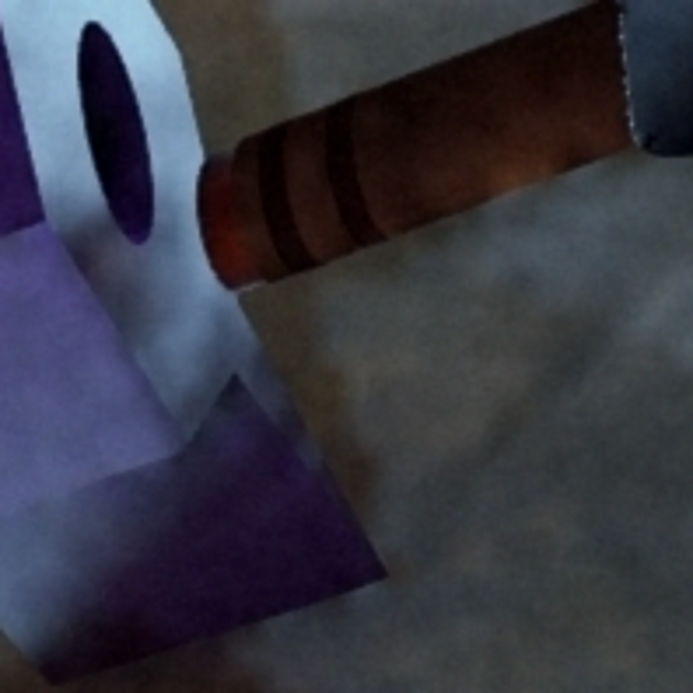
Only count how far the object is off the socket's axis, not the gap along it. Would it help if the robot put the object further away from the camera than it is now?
No
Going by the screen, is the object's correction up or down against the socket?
The correction is up on the screen.
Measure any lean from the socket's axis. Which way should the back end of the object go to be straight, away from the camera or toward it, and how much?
Away from the camera, 3 degrees.
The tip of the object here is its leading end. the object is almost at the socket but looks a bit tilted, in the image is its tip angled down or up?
its tip is angled down.
